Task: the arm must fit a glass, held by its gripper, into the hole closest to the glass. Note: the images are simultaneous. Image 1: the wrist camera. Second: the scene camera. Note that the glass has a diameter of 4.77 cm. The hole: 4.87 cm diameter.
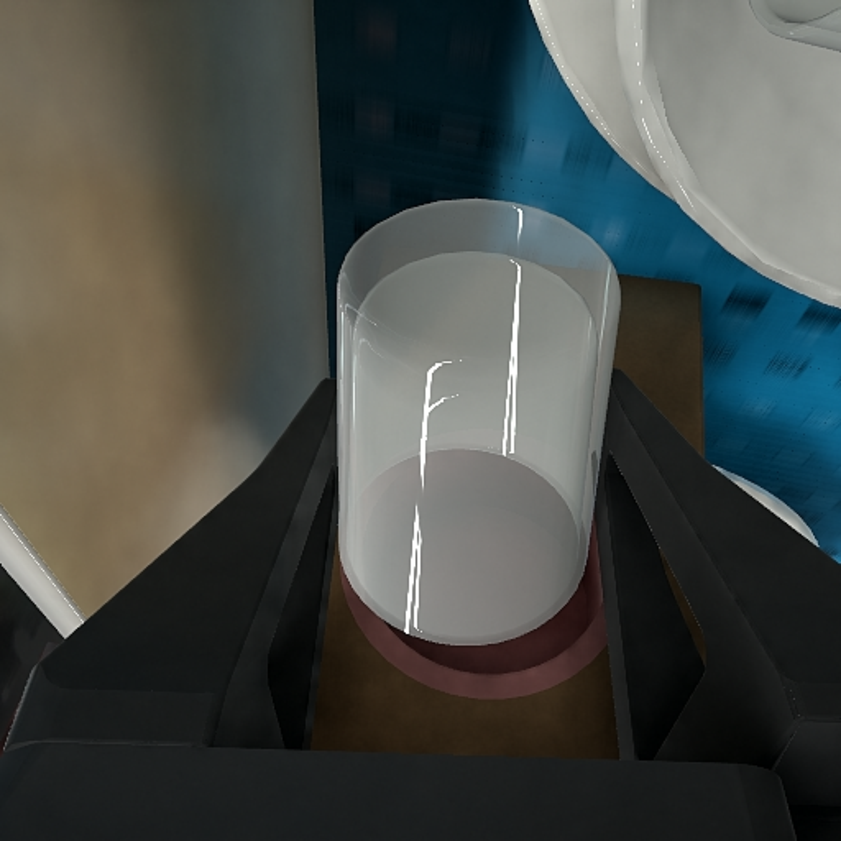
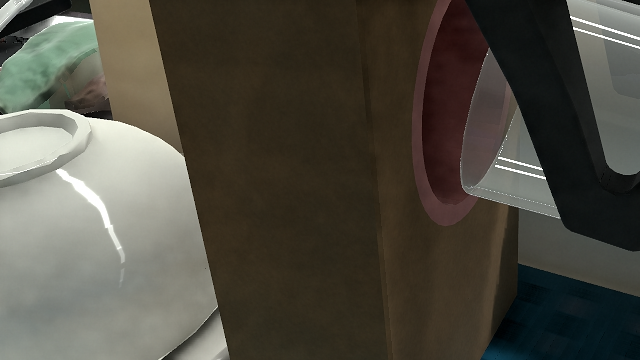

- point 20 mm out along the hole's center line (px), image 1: (491,504)
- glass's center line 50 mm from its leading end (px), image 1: (475,338)

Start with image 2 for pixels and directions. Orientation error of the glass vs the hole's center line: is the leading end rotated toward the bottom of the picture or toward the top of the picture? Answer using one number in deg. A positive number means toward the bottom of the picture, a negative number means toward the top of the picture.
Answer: -9

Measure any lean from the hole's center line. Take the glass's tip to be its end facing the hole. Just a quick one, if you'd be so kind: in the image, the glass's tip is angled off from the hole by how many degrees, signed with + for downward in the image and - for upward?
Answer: -9°
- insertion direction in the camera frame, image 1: [0.01, 0.55, 0.84]

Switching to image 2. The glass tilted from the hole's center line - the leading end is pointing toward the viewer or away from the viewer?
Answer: toward

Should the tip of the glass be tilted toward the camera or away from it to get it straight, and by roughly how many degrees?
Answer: Away from the camera, 5°
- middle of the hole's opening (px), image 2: (469,93)
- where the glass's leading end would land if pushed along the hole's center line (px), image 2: (477,85)
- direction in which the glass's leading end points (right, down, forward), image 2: [-0.86, -0.32, 0.39]
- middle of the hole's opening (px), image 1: (485,551)
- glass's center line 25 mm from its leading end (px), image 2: (620,121)

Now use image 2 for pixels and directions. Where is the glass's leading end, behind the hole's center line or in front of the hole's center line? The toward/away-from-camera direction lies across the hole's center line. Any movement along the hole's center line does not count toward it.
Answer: behind

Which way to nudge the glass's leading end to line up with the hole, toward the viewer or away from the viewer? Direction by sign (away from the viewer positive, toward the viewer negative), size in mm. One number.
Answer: -4.3
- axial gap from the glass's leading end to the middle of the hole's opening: 5.4 mm
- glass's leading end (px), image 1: (462,536)
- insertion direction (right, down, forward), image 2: [-0.85, -0.17, 0.50]

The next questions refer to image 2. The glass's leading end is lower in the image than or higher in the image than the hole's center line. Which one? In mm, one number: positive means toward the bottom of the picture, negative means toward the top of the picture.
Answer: -2.0

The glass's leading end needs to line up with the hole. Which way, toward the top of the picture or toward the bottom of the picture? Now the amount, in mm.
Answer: down, 2.0 mm
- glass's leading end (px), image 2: (501,88)
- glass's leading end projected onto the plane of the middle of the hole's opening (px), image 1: (461,547)
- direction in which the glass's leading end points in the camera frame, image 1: [0.00, 0.69, 0.72]

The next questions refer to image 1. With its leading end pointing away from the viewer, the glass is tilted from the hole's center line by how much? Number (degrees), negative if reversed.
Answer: -11

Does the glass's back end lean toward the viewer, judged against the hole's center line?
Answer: no
